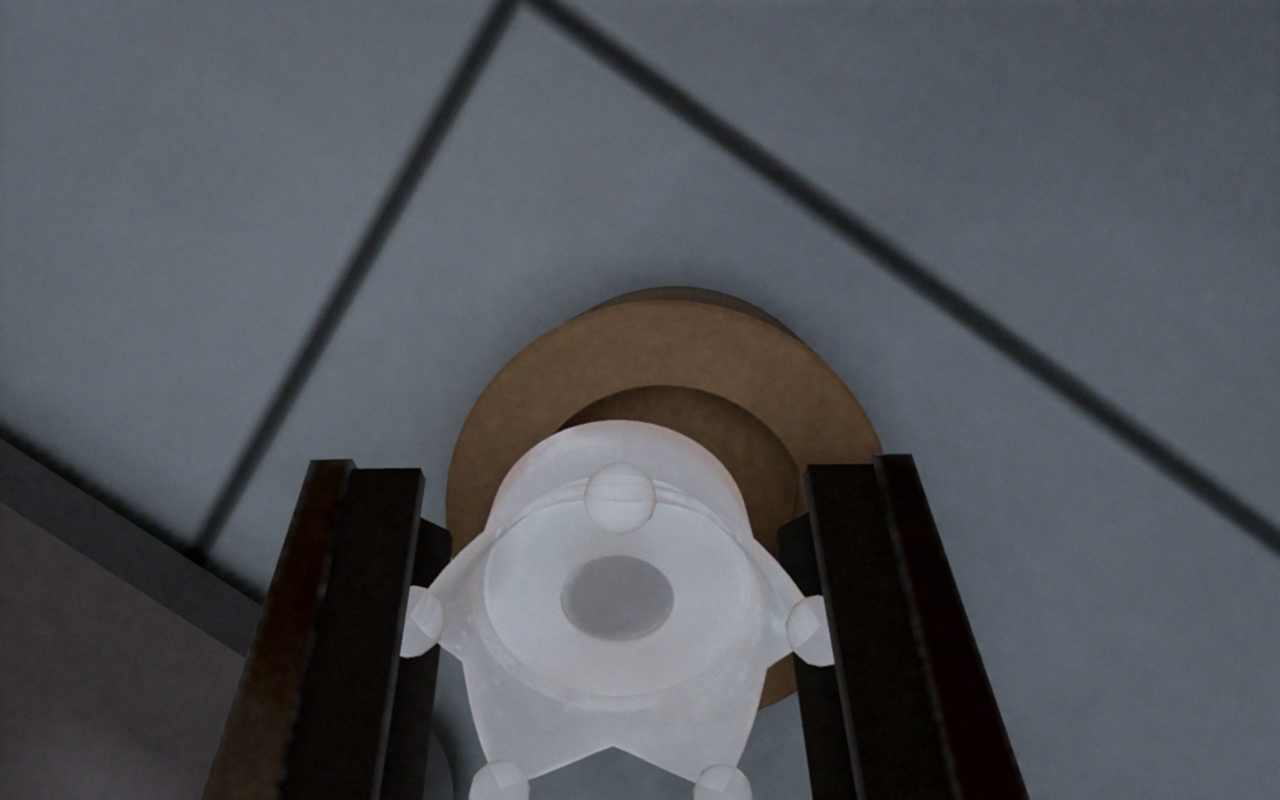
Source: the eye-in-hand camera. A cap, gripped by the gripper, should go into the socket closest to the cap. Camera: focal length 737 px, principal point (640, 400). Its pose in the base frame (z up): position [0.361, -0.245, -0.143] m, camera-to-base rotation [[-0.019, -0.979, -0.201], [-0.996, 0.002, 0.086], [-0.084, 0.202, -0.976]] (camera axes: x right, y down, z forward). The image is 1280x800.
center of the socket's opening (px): (664, 527)
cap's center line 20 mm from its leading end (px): (616, 626)
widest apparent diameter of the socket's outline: 290 px
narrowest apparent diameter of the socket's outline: 271 px
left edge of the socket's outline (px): (523, 496)
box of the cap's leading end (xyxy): [491, 419, 747, 636]
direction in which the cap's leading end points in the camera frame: [-0.01, -0.40, 0.92]
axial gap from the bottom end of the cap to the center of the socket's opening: 5 mm
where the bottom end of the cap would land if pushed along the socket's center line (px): (622, 523)
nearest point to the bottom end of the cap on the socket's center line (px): (662, 539)

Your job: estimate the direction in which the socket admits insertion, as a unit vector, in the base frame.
[0.00, 0.00, -1.00]

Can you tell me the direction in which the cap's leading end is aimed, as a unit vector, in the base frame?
[0.21, 0.09, -0.97]

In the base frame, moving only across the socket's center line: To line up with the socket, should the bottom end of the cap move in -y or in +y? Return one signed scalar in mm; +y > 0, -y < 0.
-6

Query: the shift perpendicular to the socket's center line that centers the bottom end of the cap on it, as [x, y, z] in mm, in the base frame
[-0.6, -6.5, 0.0]

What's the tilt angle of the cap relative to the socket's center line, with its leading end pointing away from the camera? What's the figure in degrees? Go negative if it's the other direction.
-11

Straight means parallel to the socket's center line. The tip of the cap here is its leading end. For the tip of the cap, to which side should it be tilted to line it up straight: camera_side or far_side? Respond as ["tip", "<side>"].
["tip", "far_side"]

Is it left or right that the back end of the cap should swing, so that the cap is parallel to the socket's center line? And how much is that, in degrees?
7° left

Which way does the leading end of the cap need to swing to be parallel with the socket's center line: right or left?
right
